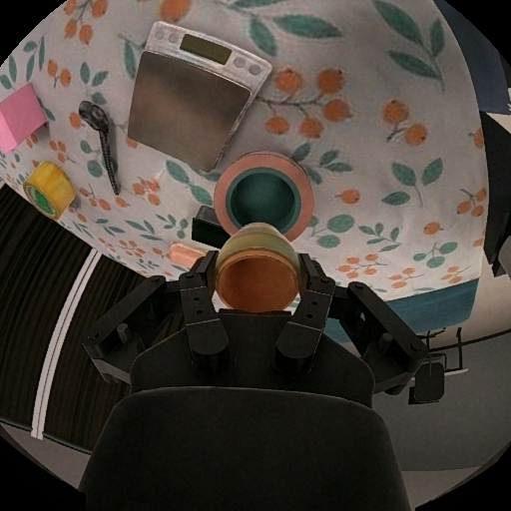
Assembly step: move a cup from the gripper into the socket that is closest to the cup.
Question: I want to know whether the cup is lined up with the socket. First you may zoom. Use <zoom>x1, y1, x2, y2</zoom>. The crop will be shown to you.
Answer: <zoom>140, 120, 330, 310</zoom>
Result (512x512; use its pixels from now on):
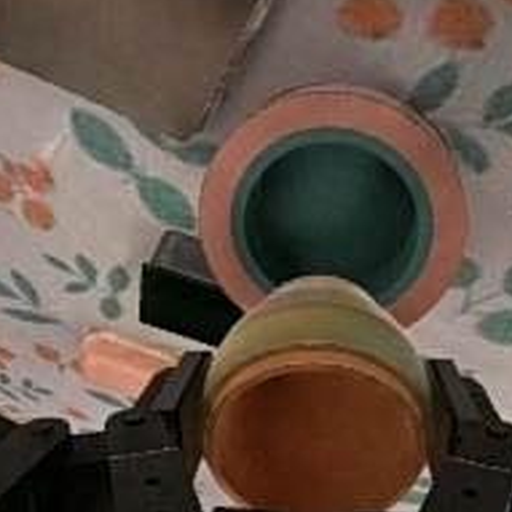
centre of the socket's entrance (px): (330, 228)
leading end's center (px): (319, 334)
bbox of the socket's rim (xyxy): [244, 141, 418, 307]
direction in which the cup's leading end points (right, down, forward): [0.03, -0.54, 0.84]
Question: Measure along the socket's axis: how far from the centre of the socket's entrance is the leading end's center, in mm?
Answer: Hard to tell from this far: probably 20 to 41 mm. A closer look would help.
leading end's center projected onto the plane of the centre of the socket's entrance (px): (328, 295)
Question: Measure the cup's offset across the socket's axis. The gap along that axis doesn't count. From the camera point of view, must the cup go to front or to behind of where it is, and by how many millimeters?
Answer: To front, 24.2 mm
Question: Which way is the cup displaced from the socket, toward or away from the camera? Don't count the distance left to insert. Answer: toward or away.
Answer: away
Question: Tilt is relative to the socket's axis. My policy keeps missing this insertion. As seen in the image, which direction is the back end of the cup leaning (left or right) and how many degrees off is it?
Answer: Right, 5 degrees
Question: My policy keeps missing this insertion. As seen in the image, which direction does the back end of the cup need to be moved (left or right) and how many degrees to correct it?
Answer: Left, 5 degrees
